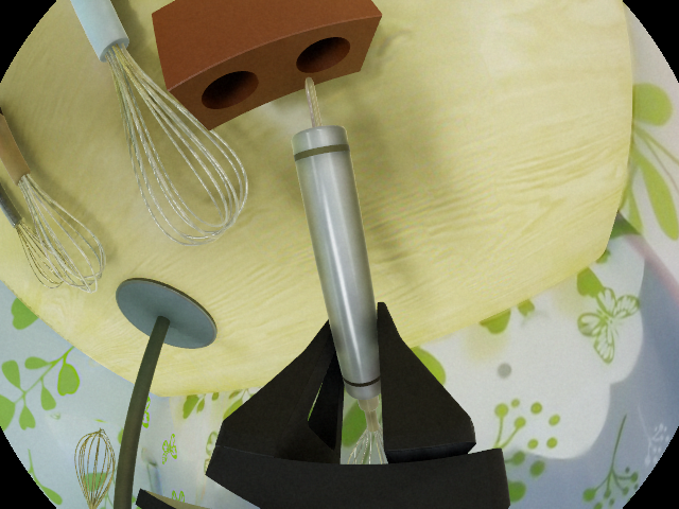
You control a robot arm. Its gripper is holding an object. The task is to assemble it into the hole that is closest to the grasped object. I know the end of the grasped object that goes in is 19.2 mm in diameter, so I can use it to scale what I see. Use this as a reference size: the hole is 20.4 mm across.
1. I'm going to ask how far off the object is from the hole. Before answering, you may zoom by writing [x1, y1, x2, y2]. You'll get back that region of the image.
[190, 10, 440, 260]
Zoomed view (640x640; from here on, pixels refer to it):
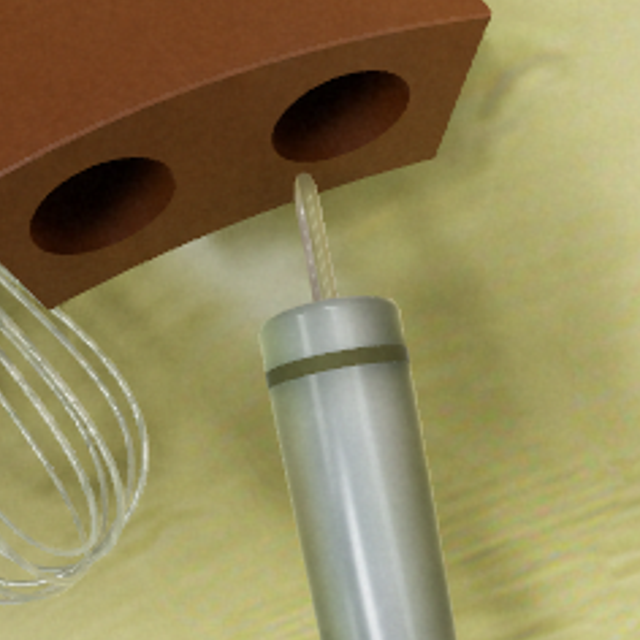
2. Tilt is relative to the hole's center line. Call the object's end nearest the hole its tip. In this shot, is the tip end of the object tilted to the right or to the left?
It's tilted to the right.
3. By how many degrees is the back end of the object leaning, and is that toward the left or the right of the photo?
15°, toward the left.
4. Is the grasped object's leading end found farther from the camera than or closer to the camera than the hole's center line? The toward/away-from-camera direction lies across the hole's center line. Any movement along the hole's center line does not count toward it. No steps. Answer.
Farther
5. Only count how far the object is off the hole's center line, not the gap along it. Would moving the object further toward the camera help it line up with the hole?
Yes
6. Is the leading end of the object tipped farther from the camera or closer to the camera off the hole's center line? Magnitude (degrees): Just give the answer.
4° closer
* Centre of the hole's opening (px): [341, 118]
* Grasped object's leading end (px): [301, 176]
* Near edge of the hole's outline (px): [325, 81]
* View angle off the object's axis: 67°
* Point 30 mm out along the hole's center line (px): [436, 294]
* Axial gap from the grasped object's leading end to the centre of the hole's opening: 4.9 mm
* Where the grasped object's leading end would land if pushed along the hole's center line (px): [288, 151]
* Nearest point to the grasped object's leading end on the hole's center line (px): [356, 143]
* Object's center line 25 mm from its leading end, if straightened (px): [376, 324]
